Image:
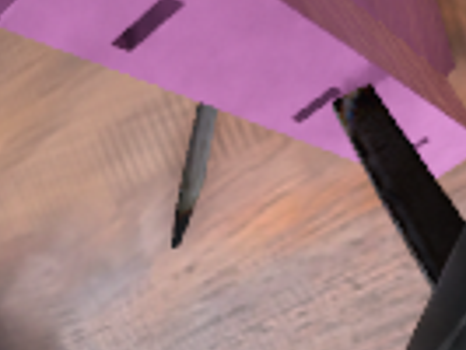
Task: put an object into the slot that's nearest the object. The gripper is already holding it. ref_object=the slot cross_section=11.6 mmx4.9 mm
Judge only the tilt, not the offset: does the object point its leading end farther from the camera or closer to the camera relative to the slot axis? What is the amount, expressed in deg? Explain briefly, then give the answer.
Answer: If it were straight, the object would be seen about 65° from end-on
It's seen about 66° from end-on
Its tail end leans 66 - 65 = 1° farther from the camera, so its leading end points closer to the camera
Answer: Closer, 1°
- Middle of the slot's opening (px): (316,104)
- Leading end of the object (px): (351,95)
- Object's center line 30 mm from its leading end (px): (423,217)
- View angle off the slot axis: 65°
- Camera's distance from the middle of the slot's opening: 16.7 cm
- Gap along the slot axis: 1.3 mm
